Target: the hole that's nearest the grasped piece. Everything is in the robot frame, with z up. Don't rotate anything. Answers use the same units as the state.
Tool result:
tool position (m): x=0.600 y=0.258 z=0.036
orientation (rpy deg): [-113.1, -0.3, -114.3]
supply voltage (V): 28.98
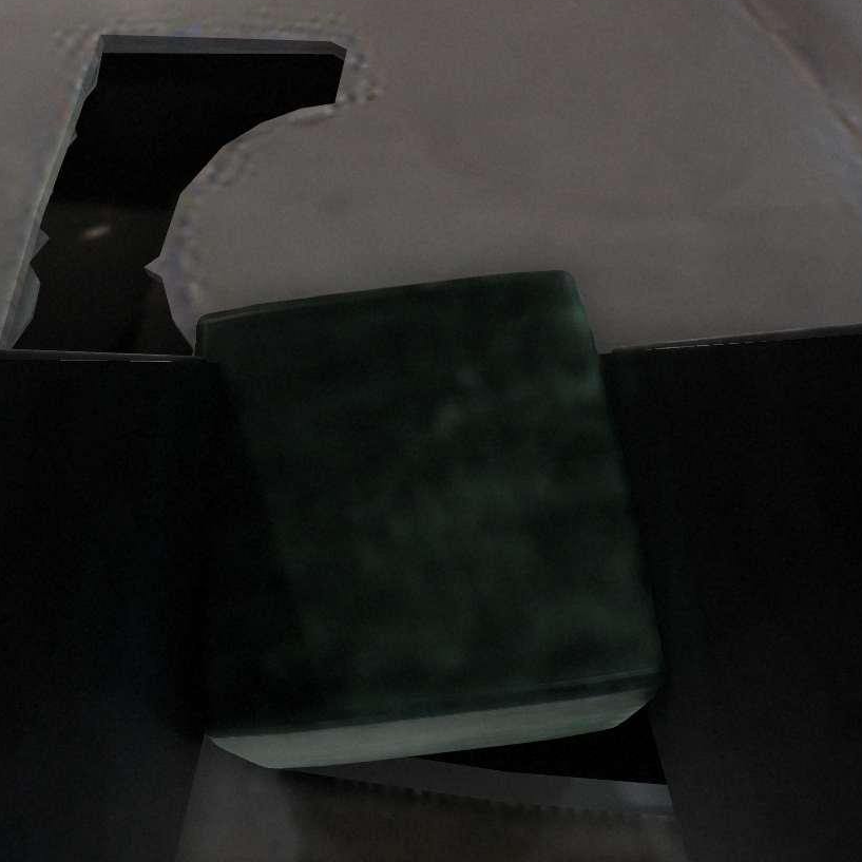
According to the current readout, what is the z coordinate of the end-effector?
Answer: 0.036 m

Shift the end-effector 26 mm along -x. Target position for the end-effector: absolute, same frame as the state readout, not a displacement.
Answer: x=0.574 y=0.258 z=0.036
